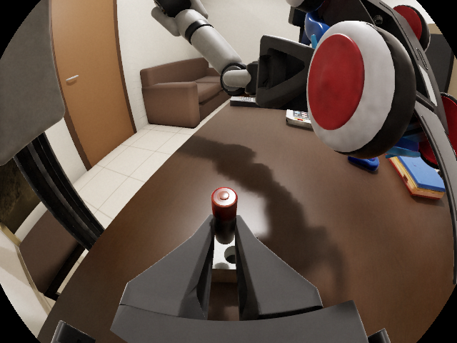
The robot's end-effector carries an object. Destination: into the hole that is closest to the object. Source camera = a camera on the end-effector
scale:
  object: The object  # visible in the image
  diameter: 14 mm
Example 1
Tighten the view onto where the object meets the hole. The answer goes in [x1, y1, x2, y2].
[160, 170, 270, 280]
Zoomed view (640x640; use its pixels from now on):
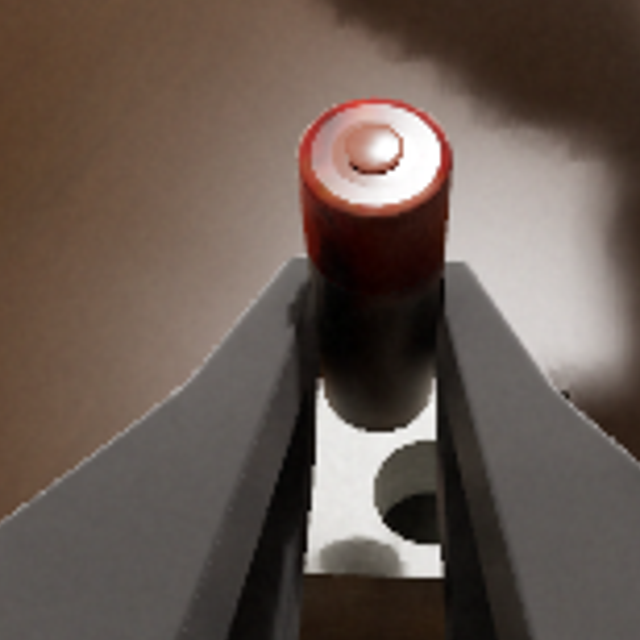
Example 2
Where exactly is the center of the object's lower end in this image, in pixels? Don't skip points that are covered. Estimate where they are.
(378, 385)
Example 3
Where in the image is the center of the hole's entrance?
(433, 491)
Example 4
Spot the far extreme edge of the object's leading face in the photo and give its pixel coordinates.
(379, 337)
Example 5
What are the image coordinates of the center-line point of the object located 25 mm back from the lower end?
(376, 289)
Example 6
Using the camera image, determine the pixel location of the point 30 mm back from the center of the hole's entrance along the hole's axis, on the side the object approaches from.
(439, 398)
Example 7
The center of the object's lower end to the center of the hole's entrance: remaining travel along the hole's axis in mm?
27.9 mm
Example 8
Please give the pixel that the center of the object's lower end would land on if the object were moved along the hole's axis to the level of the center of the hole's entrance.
(381, 473)
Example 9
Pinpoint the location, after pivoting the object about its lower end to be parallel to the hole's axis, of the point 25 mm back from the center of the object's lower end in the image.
(373, 274)
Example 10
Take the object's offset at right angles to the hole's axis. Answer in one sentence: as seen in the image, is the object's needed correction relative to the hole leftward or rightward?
Its needed correction is rightward.
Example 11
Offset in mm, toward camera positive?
-2.9 mm
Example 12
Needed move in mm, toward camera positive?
2.9 mm
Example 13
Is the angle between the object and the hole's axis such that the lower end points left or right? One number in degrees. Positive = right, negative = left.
-1
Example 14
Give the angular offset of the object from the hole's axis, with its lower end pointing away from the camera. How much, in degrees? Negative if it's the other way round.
+4
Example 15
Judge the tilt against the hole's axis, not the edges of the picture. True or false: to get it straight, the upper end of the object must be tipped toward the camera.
False
